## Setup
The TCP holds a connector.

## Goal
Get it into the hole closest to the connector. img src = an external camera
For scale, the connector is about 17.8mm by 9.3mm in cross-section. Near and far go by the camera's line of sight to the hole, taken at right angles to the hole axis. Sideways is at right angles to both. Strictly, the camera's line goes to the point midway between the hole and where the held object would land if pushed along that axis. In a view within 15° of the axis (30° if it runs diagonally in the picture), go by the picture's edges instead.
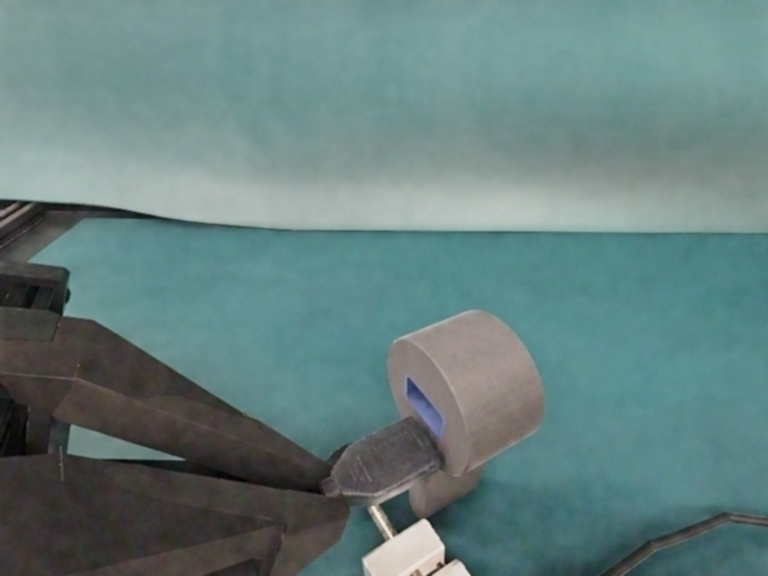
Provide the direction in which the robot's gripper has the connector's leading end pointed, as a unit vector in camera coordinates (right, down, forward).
[0.87, -0.30, 0.40]

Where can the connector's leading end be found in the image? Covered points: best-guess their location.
[425, 442]

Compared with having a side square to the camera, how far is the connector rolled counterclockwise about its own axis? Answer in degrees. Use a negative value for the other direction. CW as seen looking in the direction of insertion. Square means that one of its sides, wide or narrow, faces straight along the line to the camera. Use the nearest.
19.5

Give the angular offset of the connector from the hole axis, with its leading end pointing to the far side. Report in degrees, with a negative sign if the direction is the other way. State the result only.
-1.0

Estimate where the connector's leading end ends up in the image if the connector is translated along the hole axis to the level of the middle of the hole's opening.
[431, 439]

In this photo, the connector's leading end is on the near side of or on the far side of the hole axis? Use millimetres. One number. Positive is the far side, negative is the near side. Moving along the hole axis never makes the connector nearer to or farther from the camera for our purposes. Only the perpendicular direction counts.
6

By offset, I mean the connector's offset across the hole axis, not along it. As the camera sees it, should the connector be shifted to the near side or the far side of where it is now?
the near side

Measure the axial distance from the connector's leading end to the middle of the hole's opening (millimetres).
2

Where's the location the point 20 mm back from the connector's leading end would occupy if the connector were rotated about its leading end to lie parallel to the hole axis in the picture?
[369, 472]

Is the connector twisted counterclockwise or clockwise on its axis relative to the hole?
clockwise

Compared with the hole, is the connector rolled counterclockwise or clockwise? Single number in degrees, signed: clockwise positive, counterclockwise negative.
9.5

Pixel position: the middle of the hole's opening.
[423, 406]

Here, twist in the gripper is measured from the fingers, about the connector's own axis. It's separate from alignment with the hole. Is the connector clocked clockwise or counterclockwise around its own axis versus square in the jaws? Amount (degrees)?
15.6 degrees clockwise
